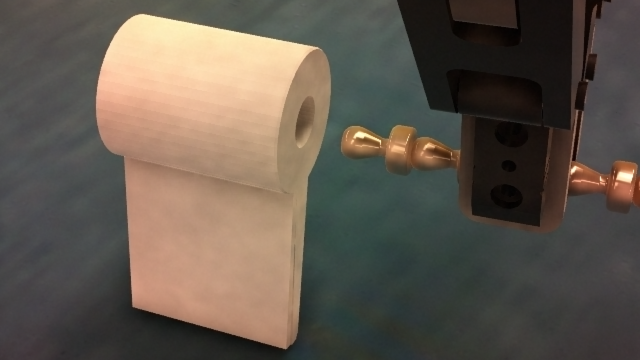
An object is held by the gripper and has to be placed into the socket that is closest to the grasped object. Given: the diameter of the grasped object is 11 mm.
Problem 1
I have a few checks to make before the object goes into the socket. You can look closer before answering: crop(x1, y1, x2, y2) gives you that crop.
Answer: crop(250, 0, 500, 250)
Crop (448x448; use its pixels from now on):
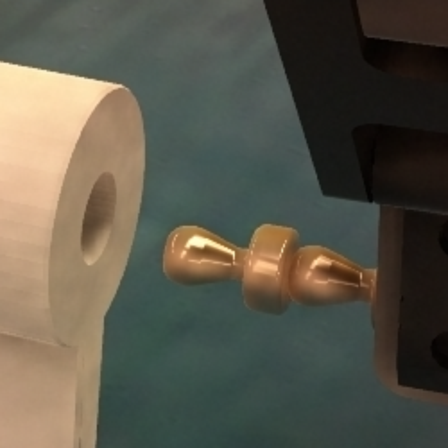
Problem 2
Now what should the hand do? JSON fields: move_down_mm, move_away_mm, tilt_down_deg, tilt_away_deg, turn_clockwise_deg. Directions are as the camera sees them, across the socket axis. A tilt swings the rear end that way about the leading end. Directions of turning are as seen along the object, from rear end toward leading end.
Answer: {"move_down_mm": -2.5, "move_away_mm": -0.1, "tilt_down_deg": 3, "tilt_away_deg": -2, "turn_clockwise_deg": 0}
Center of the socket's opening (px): [98, 217]
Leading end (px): [167, 252]
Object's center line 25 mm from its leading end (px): [362, 284]
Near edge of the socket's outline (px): [84, 214]
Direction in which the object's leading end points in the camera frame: [-0.95, -0.17, 0.26]
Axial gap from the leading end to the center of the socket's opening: 9.8 mm
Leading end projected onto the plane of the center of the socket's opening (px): [95, 236]
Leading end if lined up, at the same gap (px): [171, 233]
